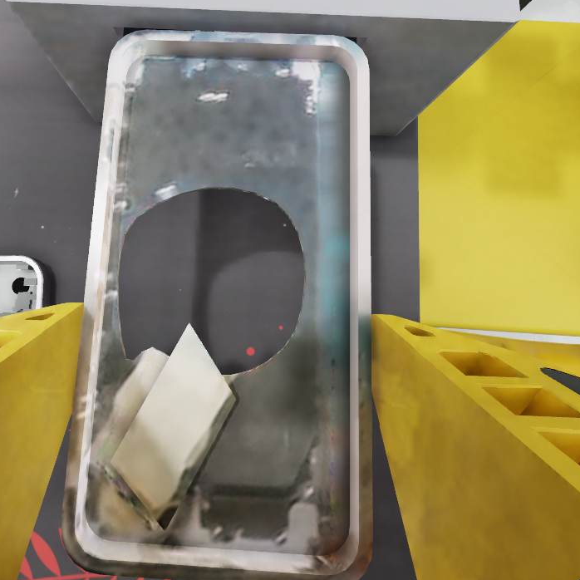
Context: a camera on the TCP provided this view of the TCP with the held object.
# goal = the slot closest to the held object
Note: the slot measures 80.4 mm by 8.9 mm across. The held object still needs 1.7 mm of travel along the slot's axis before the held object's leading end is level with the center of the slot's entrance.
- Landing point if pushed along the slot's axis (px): [239, 37]
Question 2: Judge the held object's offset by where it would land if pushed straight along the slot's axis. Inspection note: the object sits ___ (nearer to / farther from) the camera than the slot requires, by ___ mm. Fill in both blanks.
Nearer to, 2 mm
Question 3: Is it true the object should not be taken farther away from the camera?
No
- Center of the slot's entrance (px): [239, 42]
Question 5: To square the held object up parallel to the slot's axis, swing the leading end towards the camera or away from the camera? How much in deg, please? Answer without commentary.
0 degrees
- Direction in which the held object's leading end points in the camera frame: [0.05, -0.99, 0.13]
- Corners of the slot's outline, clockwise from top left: [113, 26], [367, 37], [356, 57], [121, 47]
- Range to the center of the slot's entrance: 13.1 cm
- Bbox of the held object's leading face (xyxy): [130, 29, 350, 54]
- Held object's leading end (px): [238, 41]
